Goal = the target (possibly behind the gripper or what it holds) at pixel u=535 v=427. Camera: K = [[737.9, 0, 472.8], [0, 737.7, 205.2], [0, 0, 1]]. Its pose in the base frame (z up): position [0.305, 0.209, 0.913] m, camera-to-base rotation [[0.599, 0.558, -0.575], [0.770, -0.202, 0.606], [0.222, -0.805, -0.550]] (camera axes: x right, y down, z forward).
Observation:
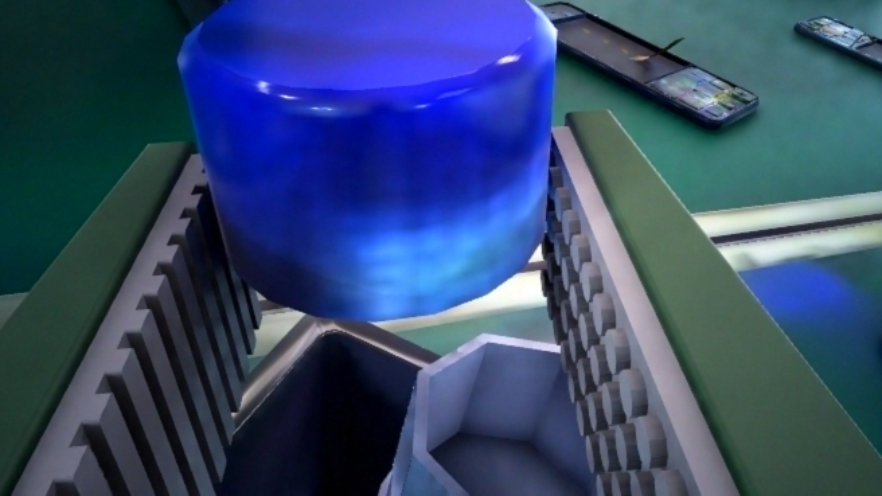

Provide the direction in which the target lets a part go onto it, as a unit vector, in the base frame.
[0.00, 0.00, -1.00]
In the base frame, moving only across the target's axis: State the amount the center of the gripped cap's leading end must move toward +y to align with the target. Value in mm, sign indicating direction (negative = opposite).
9
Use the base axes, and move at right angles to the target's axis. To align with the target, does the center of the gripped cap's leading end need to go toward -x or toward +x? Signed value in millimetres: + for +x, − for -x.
22
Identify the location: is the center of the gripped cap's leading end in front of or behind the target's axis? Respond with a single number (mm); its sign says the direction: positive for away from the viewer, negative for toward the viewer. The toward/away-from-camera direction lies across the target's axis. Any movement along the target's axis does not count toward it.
8
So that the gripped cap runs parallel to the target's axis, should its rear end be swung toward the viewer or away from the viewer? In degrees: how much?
Away, 3 degrees
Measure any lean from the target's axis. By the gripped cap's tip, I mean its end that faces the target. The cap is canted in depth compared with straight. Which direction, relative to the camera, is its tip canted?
Away from the camera
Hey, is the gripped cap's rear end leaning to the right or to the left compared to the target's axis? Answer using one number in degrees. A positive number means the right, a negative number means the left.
-13
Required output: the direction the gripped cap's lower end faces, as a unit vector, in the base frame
[0.14, 0.18, -0.97]
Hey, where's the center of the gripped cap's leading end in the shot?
(387, 211)
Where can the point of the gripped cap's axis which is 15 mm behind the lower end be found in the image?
(376, 84)
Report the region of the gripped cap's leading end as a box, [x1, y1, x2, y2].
[223, 135, 545, 321]
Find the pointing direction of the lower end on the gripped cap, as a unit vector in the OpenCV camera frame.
[0.01, 0.82, 0.57]
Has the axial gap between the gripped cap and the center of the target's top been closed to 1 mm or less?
No
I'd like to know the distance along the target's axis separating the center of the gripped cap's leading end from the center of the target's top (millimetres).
17 mm
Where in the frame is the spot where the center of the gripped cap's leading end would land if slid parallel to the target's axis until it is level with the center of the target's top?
(366, 322)
